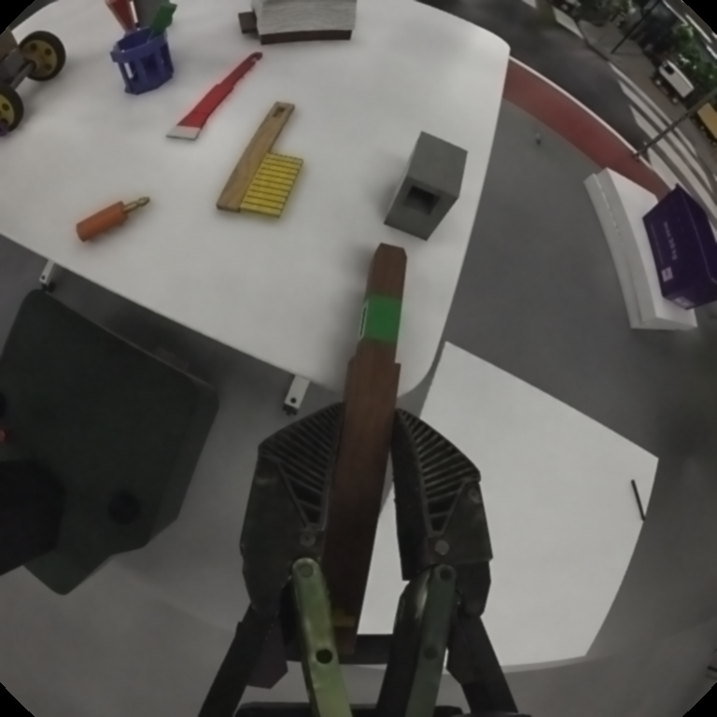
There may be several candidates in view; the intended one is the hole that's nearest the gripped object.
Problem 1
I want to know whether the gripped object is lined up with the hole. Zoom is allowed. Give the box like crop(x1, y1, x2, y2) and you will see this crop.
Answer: crop(310, 170, 530, 390)
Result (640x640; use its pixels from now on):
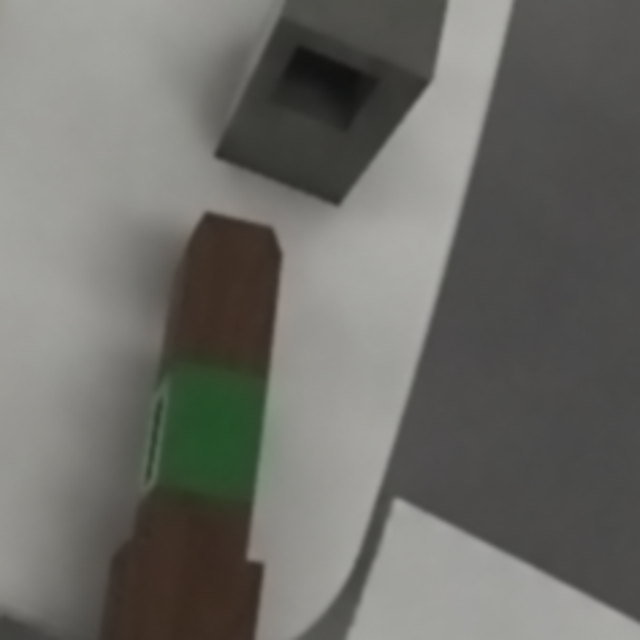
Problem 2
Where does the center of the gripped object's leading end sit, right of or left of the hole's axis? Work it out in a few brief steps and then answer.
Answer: Leading end at (229, 237), hole at (322, 90)
Gap along the axis ≈ 34.4 mm
Pushed straight in, it lands at (273, 101)
Its miss has a component of 43.8 px left
Scale that way ≈ 5.14 px/mm
Offset = 43.8 / 5.14 = 8.5 mm
Answer: left
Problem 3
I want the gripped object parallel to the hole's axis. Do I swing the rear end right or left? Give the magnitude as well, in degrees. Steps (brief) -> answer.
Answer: Leading end at (229, 237)
50 mm back along its center line: (193, 500)
If it were straight, that would be at (149, 487)
The difference has a component of 46.4 px right
At about 6.11 px/mm, that's 46.4 / 6.11 = 7.6 mm
Its rear end leans asin(7.6 / 50) = 9° that way, so its leading end points left
Answer: left, 9°
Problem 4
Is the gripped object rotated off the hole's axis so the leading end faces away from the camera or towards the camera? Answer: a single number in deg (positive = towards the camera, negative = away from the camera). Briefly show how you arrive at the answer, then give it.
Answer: If it were straight, the gripped object would be seen about 58° from end-on
It's seen about 60° from end-on
Its rear end leans 60 - 58 = 2° away from the camera, so its leading end points towards the camera
Answer: +2
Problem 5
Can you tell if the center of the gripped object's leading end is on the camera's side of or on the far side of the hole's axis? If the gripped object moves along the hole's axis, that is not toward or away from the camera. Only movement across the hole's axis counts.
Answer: far side
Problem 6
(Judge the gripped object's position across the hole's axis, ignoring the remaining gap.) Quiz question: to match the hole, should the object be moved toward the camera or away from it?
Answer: Toward it
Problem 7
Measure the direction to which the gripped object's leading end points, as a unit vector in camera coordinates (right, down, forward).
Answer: [0.15, -0.97, 0.20]
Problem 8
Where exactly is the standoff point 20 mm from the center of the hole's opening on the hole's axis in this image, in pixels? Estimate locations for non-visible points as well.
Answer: (300, 166)
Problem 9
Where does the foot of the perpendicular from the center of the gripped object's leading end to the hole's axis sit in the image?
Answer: (282, 228)
